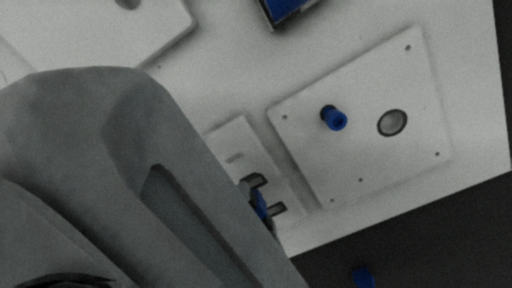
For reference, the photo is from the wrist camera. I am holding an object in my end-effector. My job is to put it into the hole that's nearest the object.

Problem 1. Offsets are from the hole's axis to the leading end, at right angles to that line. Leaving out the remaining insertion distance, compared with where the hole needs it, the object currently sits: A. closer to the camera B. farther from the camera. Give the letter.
B
